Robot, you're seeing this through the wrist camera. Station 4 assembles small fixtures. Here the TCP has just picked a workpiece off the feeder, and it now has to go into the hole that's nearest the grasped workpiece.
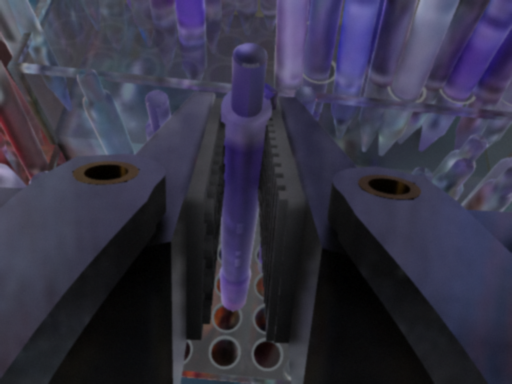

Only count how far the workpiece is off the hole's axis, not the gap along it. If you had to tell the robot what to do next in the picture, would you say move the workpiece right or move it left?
I'd say move it left.
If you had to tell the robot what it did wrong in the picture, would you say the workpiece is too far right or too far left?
I'd say it's too far right.
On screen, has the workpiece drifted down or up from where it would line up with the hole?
Up
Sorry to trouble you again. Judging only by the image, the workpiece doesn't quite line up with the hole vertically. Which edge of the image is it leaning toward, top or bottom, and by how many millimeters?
Top, 2 mm
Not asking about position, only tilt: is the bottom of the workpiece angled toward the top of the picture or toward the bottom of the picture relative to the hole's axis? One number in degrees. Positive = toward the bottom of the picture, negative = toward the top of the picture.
2.2
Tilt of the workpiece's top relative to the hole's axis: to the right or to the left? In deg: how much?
right, 0.2°
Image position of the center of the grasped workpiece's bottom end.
[232, 309]
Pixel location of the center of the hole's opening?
[226, 316]
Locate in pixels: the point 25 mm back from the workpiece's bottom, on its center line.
[234, 291]
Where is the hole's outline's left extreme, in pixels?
[213, 316]
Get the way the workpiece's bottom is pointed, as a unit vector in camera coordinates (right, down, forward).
[-0.06, 0.52, 0.85]
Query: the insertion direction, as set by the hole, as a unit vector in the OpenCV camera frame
[-0.06, 0.48, 0.87]
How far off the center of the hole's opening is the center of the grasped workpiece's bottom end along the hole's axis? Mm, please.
Hard to tell from nearly end-on: probably 0 to 20 mm. A side view would help.
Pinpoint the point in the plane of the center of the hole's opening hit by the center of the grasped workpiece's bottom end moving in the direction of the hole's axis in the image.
[232, 311]
